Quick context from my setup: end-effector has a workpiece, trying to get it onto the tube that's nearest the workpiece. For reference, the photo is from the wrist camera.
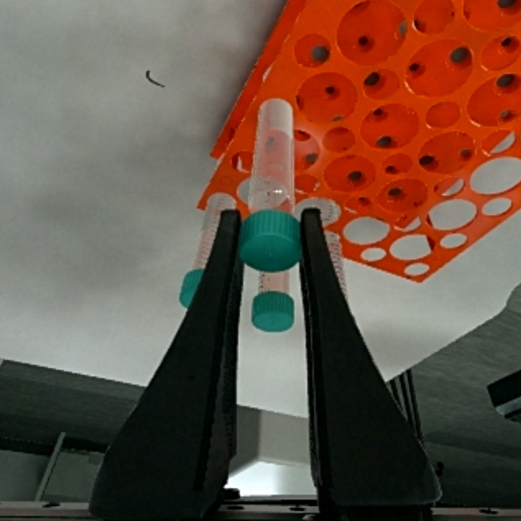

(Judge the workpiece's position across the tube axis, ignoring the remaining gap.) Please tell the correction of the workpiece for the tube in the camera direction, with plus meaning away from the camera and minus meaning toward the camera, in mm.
-6 mm
